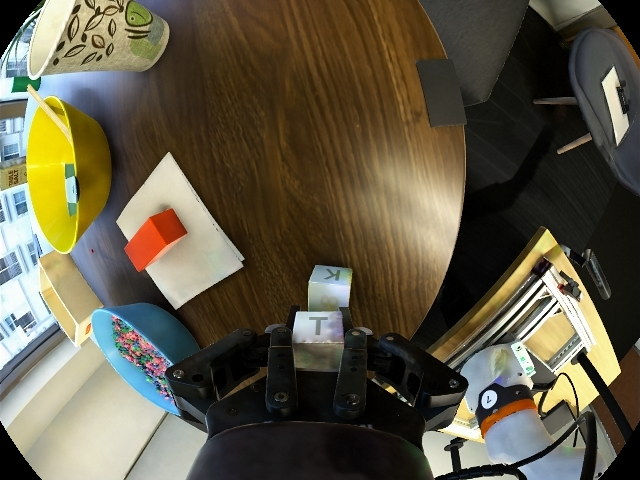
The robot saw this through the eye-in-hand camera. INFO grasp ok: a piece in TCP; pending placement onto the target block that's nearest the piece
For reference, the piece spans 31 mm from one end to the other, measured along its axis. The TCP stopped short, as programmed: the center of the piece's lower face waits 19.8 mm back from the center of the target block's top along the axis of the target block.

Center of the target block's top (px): [328, 301]
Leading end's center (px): [319, 328]
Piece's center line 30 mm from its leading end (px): [317, 360]
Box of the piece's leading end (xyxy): [296, 310, 341, 344]
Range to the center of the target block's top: 18.3 cm
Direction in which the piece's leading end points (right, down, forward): [0.03, -0.33, 0.95]
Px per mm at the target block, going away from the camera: 1.1
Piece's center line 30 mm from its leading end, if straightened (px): [310, 360]
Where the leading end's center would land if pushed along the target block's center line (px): [323, 311]
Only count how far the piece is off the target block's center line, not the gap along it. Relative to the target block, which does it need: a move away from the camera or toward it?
toward
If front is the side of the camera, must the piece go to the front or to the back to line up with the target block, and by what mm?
To the front, 9.7 mm.
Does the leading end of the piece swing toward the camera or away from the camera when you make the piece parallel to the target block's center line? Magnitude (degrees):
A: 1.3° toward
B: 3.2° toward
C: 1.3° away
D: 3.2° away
B
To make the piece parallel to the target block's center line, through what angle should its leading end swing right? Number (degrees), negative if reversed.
7.6
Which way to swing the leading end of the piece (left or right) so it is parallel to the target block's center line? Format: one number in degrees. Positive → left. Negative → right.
-7.6
